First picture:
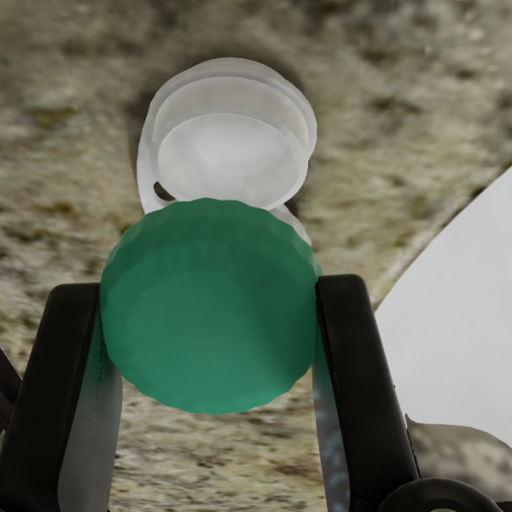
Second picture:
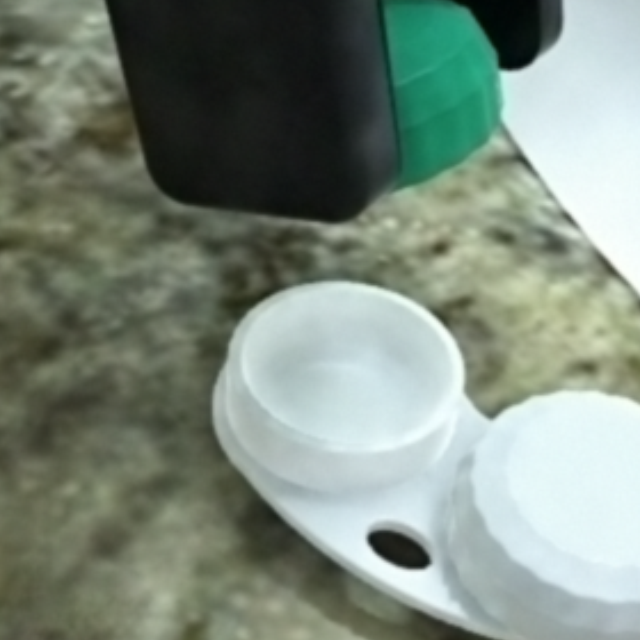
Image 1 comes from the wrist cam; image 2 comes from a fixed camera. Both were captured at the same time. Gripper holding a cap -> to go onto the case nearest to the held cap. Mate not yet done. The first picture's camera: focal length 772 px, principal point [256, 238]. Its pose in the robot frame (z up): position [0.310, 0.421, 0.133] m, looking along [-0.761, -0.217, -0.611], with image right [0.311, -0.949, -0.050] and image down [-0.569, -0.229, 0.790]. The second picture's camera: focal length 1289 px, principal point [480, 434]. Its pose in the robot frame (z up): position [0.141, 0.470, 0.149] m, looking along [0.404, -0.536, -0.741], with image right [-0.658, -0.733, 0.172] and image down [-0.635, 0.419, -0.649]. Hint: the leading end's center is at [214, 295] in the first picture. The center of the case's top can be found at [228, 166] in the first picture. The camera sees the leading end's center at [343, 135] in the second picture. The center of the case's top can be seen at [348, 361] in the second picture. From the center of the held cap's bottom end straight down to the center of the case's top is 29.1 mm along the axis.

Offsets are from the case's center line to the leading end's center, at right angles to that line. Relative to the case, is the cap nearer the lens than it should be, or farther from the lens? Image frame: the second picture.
Farther
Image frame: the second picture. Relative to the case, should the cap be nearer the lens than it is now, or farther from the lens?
Nearer
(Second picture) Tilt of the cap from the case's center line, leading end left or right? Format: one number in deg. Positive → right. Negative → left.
19
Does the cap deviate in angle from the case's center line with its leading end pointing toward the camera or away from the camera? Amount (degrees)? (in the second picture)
12 degrees toward
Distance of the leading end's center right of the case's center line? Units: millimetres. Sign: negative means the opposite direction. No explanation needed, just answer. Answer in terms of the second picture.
-3.5
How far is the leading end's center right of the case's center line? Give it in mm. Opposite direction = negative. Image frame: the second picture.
-3.5
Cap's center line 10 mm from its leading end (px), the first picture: [208, 338]
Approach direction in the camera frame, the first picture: [0.05, -0.79, 0.61]
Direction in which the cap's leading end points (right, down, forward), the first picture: [0.02, -0.50, 0.87]
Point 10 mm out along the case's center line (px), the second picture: [357, 297]
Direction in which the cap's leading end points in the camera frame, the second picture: [0.15, 0.79, 0.59]
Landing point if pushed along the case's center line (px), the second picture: [319, 343]
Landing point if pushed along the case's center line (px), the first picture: [228, 149]
